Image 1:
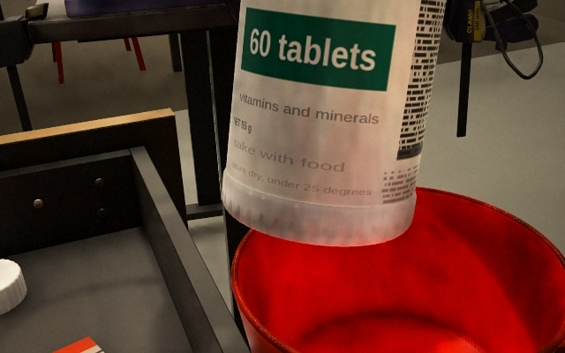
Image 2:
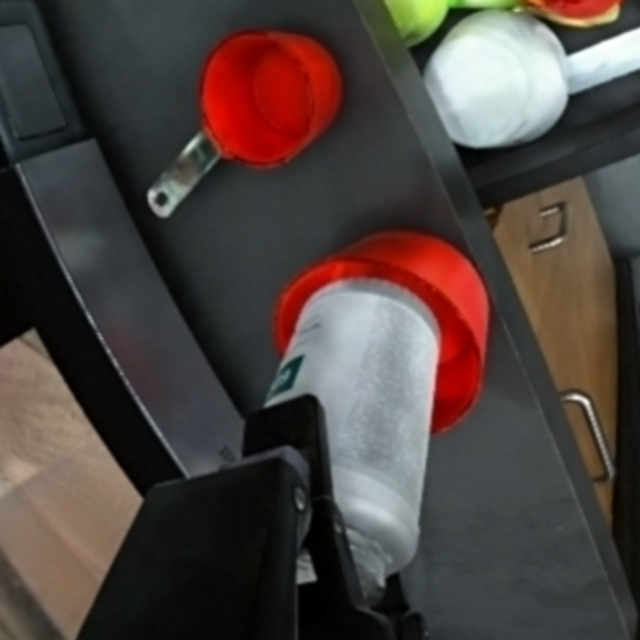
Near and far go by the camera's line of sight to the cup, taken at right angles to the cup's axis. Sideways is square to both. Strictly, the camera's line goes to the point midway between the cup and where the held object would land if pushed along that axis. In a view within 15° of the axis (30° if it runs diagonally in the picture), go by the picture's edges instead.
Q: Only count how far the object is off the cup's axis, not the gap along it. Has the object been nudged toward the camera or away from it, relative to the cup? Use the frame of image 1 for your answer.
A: Away from it

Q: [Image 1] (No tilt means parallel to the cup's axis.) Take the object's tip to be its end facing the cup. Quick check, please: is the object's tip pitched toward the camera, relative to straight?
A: Yes

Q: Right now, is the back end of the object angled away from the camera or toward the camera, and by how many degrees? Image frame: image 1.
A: Away from the camera, 12 degrees

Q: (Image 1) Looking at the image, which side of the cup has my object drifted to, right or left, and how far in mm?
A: Left, 23 mm

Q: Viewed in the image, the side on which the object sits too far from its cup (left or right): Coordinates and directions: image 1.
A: Left

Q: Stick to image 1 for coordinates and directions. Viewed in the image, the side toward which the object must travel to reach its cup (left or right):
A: Right

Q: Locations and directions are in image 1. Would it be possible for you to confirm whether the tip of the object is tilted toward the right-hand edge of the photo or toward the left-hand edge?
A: It is tilted toward the left-hand edge.
